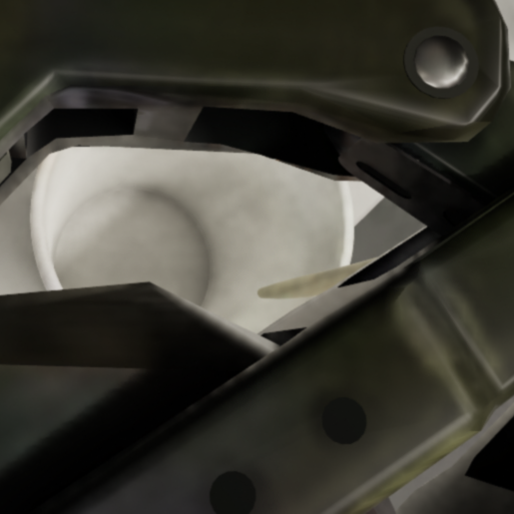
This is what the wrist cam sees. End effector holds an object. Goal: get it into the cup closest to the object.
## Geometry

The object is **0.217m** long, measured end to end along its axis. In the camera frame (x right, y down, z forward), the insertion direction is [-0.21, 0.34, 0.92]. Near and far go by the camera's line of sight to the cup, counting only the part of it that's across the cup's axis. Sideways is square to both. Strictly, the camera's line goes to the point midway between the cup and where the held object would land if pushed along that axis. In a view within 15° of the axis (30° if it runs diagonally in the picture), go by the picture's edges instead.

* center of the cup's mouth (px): (197, 213)
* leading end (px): (262, 293)
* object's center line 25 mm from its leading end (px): (290, 283)
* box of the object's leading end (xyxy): [256, 287, 267, 299]
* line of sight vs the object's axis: 17°
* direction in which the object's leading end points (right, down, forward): [-0.22, 0.33, 0.92]
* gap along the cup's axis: 1 mm
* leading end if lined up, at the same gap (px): (198, 213)
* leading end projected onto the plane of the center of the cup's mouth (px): (261, 293)
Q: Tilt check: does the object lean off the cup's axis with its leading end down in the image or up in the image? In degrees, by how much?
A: 1° up
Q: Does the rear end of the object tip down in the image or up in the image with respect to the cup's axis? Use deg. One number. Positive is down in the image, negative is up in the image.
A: 1
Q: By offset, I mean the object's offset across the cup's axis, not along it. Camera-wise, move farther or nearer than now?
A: Nearer
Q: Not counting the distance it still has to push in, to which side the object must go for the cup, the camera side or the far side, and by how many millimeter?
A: To the camera side, 4 mm.
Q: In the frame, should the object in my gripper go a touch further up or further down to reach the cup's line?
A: up
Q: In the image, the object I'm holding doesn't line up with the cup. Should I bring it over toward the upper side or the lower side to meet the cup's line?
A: upper
